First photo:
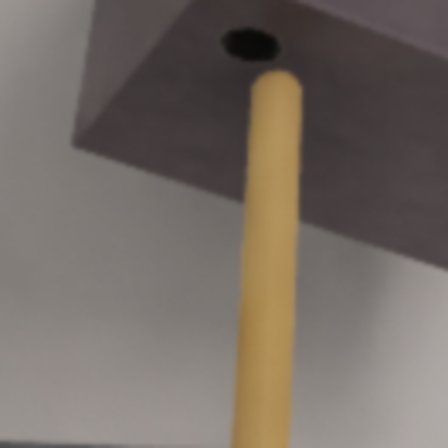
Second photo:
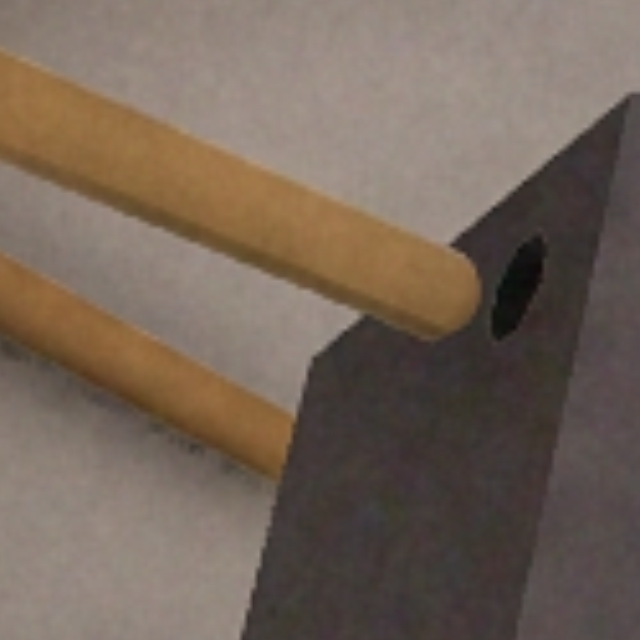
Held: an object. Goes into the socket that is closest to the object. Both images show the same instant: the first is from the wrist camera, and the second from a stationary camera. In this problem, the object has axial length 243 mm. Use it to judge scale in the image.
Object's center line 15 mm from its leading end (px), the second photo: [216, 198]
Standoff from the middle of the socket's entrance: 3.0 mm
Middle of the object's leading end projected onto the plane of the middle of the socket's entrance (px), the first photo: [281, 49]
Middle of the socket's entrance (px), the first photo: [250, 45]
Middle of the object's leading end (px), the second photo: [465, 305]
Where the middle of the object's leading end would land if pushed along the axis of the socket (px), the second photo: [517, 326]

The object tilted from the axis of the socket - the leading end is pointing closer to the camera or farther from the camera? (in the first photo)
Farther
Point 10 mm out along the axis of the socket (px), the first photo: [235, 143]
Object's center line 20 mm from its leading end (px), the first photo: [268, 268]
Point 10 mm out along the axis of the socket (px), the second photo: [345, 217]
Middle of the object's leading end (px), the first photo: [277, 79]
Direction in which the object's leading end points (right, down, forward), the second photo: [0.91, 0.38, 0.19]
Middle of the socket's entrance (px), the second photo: [517, 287]

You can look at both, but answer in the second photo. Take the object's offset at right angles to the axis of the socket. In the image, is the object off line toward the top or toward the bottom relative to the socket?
Toward the bottom

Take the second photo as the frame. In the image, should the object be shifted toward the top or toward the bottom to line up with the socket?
Toward the top
